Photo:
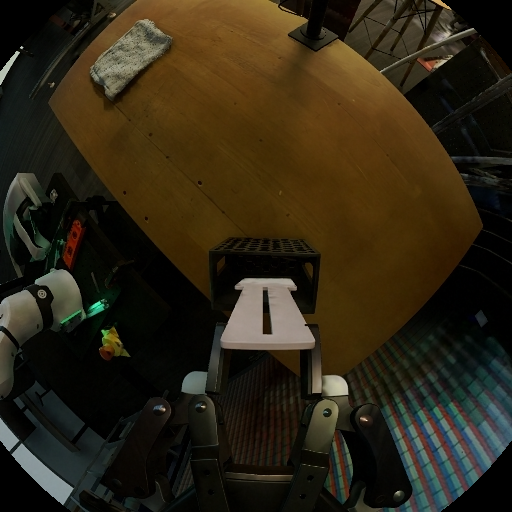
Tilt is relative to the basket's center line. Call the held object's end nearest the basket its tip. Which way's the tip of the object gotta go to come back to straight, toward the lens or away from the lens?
Toward

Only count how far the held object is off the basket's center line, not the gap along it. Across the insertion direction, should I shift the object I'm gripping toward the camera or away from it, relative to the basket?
I should shift it toward the camera.

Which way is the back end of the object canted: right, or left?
It's canted right.

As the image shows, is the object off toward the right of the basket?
Yes

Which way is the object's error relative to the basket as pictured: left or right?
Right
